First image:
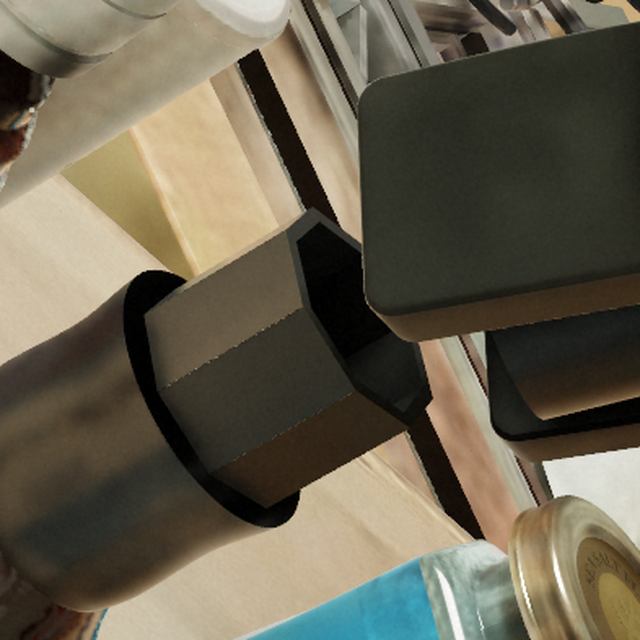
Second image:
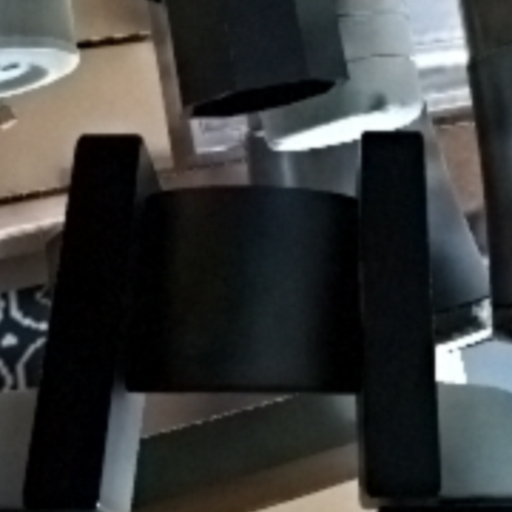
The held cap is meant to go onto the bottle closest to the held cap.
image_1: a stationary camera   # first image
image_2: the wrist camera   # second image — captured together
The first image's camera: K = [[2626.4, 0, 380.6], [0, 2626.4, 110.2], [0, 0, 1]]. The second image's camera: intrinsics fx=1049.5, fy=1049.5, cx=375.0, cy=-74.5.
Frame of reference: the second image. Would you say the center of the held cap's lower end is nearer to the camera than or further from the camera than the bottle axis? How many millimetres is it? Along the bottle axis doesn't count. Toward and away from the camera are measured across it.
nearer, 2 mm
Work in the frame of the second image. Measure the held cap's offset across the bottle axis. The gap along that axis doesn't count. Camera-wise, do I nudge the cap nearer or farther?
farther
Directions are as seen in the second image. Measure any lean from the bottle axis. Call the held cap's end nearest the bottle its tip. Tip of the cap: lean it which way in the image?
Left
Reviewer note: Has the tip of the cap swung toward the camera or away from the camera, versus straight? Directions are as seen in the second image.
The tip has swung 5° away from the camera.
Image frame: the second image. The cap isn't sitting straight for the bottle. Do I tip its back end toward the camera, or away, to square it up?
Away
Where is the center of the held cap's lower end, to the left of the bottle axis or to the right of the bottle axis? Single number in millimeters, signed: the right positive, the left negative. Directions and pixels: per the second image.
-3
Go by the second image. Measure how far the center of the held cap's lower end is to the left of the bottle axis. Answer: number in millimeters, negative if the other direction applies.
3
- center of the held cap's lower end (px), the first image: (498, 277)
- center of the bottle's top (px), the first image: (361, 315)
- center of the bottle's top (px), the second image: (263, 99)
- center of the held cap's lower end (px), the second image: (256, 204)
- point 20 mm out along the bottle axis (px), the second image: (293, 267)
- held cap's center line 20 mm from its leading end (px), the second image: (247, 390)
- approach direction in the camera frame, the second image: [-0.21, -0.93, 0.29]
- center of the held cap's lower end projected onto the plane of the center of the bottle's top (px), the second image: (238, 101)
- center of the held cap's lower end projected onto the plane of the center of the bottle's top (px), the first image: (384, 342)
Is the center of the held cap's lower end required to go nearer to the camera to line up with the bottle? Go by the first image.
yes
